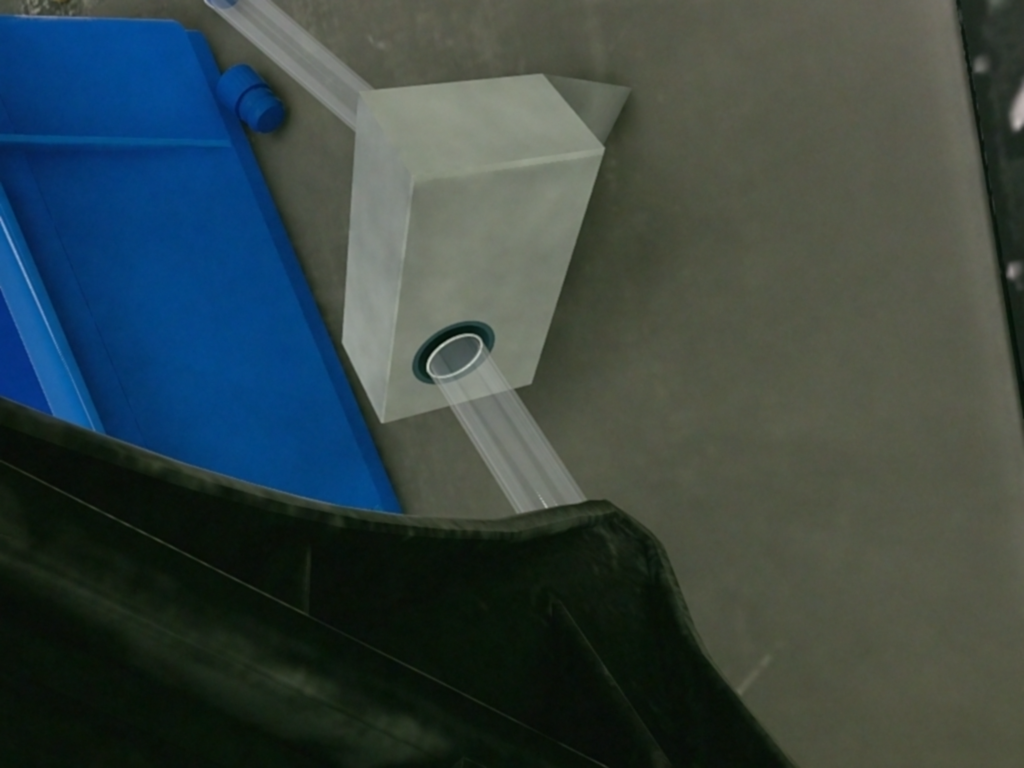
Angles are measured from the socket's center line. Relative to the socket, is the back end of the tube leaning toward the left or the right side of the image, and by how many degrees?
Toward the right side, 2 degrees
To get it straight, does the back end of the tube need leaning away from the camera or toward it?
Toward the camera
